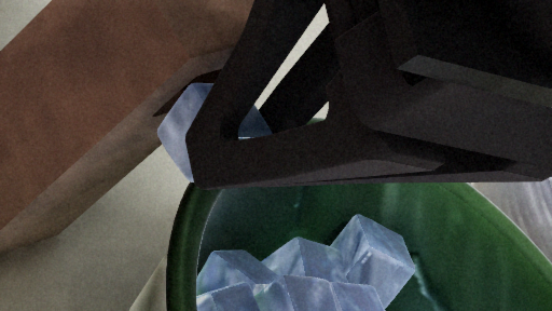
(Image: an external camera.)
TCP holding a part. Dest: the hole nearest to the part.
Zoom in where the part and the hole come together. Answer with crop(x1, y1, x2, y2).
crop(80, 0, 300, 220)
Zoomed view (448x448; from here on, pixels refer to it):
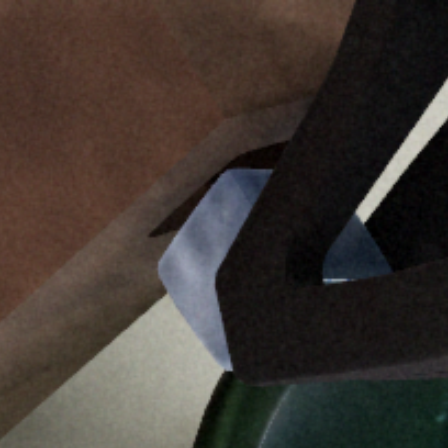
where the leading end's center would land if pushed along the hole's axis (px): [221, 188]

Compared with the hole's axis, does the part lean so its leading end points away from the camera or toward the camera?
away

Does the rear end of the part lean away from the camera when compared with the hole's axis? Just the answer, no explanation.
no
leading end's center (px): [237, 213]
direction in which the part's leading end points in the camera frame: [-0.49, -0.75, 0.44]
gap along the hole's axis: 3.6 mm
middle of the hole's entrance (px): [236, 184]

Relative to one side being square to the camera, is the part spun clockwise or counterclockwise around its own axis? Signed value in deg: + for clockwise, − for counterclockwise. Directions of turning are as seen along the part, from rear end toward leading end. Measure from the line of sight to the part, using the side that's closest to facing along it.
-35
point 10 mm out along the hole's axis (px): [280, 253]
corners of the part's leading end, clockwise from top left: [223, 161], [330, 165], [251, 263], [143, 262]

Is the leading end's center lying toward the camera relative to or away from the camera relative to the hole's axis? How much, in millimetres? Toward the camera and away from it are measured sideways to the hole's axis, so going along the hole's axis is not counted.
toward, 2.6 mm

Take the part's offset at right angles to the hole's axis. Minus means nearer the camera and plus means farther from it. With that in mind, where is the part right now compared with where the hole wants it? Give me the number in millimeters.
-2.6 mm
